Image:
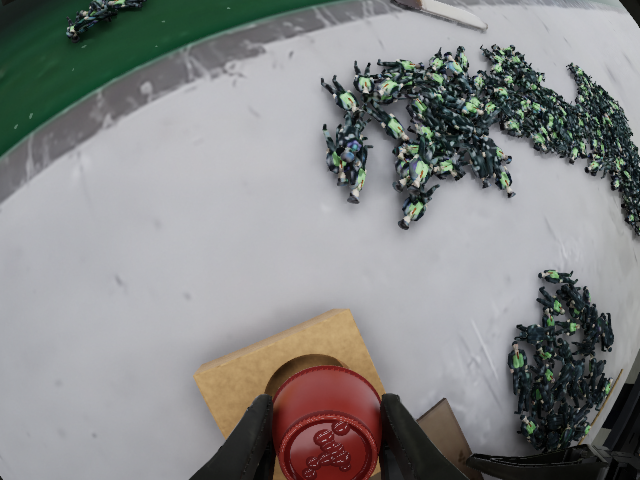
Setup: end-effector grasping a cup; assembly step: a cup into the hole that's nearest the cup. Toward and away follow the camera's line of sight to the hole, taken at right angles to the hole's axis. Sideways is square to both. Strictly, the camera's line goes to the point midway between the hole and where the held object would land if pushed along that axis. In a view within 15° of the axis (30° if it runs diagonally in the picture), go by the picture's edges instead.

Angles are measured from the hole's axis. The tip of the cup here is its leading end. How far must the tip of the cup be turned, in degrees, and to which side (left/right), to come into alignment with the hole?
11 degrees, left

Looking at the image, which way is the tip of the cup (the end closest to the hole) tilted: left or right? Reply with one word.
right

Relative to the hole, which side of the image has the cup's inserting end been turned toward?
Right

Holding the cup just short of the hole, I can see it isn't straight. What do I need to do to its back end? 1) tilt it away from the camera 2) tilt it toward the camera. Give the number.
1

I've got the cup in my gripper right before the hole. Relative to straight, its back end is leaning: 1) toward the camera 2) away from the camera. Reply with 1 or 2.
1
